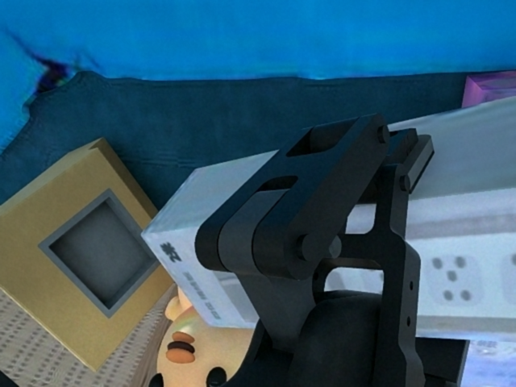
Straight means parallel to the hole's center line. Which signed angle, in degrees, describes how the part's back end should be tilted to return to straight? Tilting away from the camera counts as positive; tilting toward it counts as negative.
-11°

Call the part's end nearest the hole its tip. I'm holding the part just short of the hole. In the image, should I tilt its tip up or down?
Up

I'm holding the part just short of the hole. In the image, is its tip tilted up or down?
Down

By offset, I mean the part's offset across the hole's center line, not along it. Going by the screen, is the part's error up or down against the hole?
The error is up on the screen.

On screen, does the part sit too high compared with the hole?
Yes

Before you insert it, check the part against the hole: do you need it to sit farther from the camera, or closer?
Farther

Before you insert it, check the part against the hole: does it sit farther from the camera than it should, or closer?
Closer
